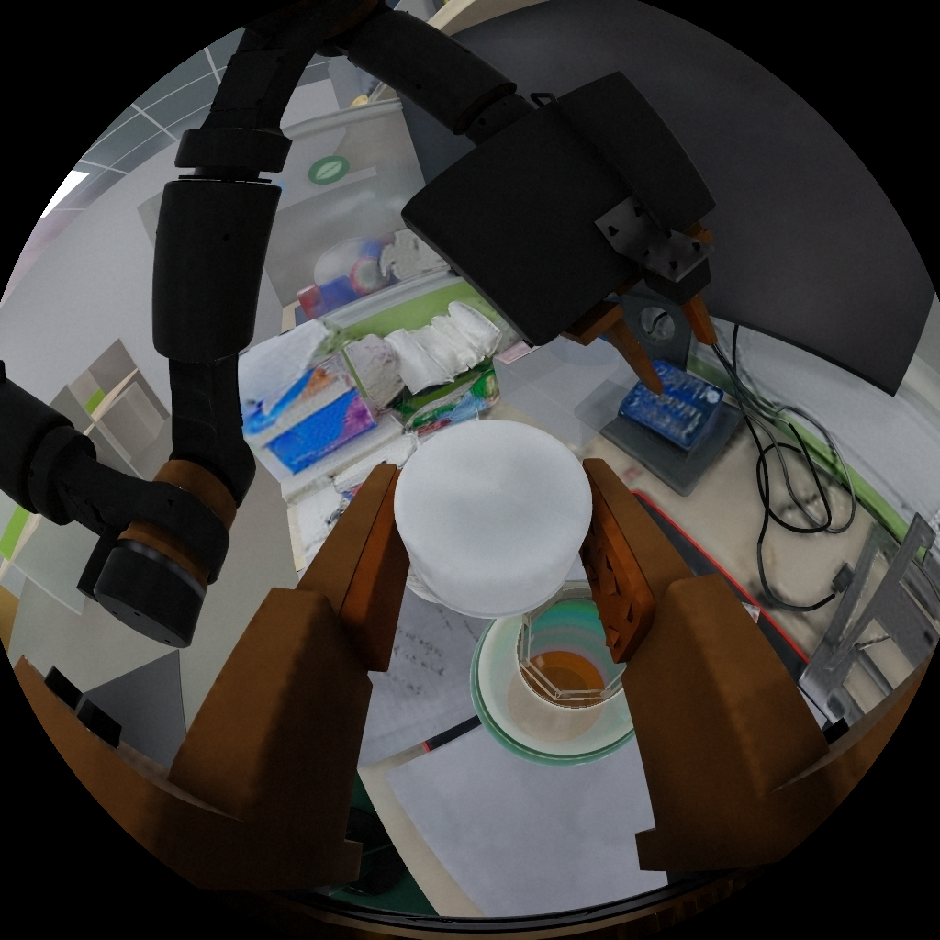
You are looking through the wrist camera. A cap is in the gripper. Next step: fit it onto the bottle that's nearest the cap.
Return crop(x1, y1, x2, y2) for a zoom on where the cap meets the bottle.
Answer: crop(330, 300, 790, 760)
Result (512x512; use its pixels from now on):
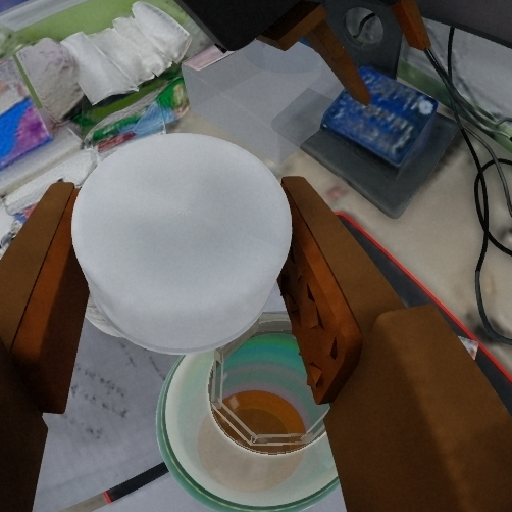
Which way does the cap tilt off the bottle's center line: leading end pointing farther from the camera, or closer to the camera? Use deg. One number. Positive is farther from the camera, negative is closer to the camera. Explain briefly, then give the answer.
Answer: Leading end at (181, 263)
10 mm back along its center line: (181, 232)
If it were straight, that would be at (171, 228)
The difference has a component of 4.5 px closer to the camera
At about 5.76 px/mm, that's 4.5 / 5.76 = 0.8 mm
Its top leans asin(0.8 / 10) = 5° that way, so its leading end points farther from the camera
Answer: +5
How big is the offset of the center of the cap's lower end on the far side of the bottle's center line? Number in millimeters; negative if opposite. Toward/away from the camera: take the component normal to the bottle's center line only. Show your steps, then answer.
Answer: Leading end at (181, 263), bottle at (282, 374)
Gap along the axis ≈ 11.3 mm
Pushed straight on, it lands at (189, 294)
Its miss has a component of 87.2 px farther from the camera
Scale that way ≈ 5.27 px/mm
Offset = 87.2 / 5.27 = 16.5 mm
Answer: +16.5
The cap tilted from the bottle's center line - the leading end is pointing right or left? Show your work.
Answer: Leading end at (181, 263)
10 mm back along its center line: (181, 232)
If it were straight, that would be at (171, 228)
The difference has a component of 10.5 px right
At about 7.04 px/mm, that's 10.5 / 7.04 = 1.5 mm
Its top leans asin(1.5 / 10) = 9° that way, so its leading end points left
Answer: Left
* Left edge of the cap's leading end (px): (88, 262)
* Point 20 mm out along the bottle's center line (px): (298, 333)
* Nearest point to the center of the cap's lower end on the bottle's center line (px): (290, 354)
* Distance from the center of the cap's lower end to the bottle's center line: 22.7 mm
